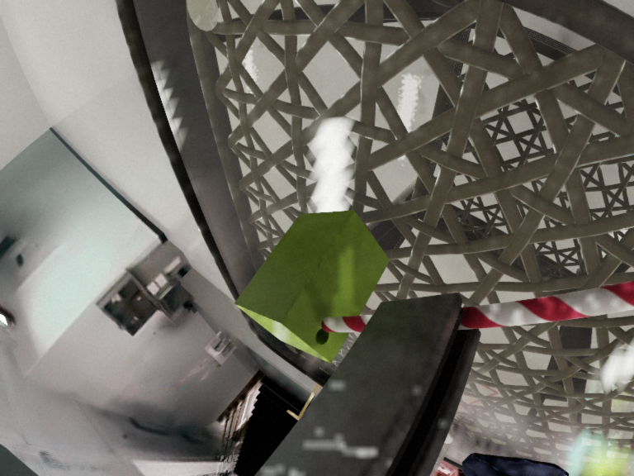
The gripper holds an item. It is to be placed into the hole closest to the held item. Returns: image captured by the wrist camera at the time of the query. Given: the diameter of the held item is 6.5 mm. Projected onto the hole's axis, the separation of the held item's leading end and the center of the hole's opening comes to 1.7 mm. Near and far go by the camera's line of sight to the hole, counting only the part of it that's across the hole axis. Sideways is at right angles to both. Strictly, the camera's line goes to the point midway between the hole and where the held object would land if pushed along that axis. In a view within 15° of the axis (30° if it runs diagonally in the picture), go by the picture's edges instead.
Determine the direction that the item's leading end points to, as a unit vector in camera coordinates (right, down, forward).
[-0.59, 0.21, 0.78]
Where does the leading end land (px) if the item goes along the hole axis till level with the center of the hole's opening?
(324, 323)
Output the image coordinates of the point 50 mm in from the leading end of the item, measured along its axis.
(423, 321)
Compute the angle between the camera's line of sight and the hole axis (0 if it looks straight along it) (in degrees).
44 degrees
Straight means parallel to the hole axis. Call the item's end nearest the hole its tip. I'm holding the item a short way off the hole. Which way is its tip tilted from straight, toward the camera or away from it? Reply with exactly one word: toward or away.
away
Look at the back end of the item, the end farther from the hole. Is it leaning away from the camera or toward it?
Toward it
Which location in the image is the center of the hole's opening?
(322, 336)
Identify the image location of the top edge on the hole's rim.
(325, 328)
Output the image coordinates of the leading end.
(327, 324)
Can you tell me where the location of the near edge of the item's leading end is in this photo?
(321, 322)
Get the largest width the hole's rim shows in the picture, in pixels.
17 px
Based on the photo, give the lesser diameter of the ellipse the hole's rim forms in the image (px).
12 px
